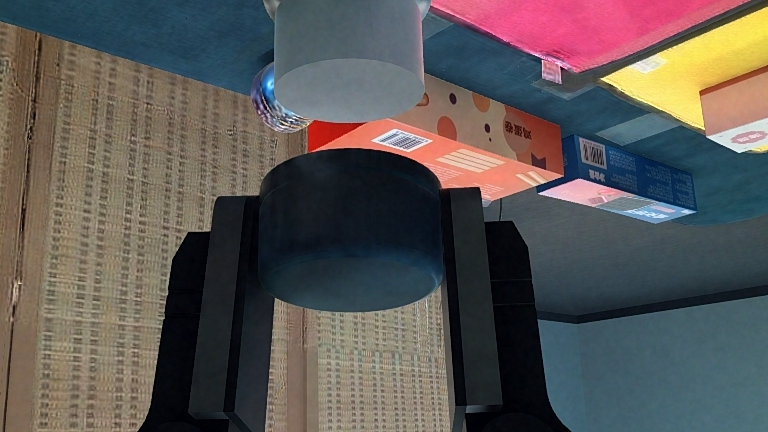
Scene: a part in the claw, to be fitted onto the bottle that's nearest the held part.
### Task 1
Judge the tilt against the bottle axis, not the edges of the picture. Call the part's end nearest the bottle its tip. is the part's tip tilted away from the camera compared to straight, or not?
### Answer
yes
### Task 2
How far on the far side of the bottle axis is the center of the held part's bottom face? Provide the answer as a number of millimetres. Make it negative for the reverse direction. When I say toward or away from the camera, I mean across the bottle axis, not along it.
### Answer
2
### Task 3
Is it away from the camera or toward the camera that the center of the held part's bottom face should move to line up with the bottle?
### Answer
Toward
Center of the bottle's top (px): [349, 94]
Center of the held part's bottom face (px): [351, 191]
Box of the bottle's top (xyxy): [274, 58, 424, 124]
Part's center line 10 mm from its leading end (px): [351, 244]
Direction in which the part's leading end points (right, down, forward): [-0.02, -0.91, 0.42]
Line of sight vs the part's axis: 63°
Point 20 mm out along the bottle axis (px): [351, 200]
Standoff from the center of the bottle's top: 18 mm
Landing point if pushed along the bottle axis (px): [350, 98]
